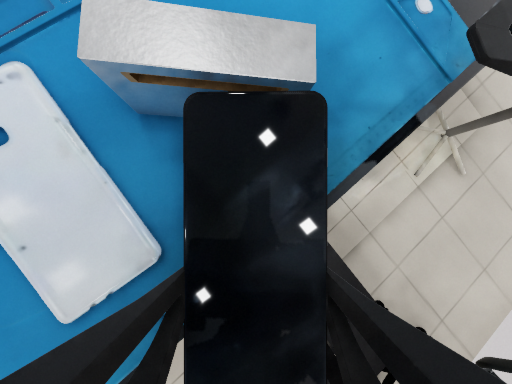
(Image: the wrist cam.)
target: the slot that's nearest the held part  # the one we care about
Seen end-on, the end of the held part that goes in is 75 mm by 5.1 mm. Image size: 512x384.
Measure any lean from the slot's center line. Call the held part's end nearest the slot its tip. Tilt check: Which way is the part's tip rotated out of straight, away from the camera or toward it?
The tip is rotated 4° toward the camera.
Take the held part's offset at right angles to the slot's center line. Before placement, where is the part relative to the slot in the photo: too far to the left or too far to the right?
It's too far to the right.
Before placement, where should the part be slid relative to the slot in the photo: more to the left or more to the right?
It should be slid more to the left.
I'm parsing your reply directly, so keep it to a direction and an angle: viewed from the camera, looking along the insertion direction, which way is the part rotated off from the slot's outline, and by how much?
counterclockwise 8°
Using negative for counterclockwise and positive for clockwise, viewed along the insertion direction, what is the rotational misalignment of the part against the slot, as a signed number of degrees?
-8°
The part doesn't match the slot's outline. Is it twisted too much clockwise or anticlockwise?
anticlockwise
